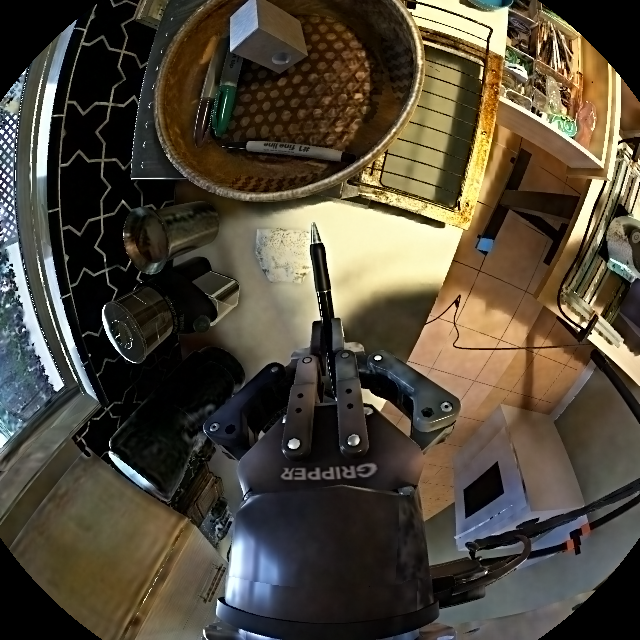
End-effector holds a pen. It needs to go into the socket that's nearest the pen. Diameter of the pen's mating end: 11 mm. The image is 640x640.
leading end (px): [313, 222]
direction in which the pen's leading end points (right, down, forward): [-0.15, -0.95, -0.26]
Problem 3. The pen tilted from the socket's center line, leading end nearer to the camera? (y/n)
yes
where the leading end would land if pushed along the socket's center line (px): [287, 60]
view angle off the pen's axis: 84°
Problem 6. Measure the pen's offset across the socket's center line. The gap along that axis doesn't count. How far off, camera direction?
3.4 mm too far from the camera.
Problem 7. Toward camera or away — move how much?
3.4 mm toward the camera.
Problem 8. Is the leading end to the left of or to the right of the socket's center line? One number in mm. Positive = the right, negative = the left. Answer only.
+4.6
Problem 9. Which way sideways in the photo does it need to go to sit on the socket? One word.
left
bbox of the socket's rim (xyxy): [271, 52, 291, 64]
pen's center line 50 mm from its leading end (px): [324, 293]
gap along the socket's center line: 154.0 mm
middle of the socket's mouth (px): [281, 58]
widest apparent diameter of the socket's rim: 19 px
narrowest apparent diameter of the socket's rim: 12 px
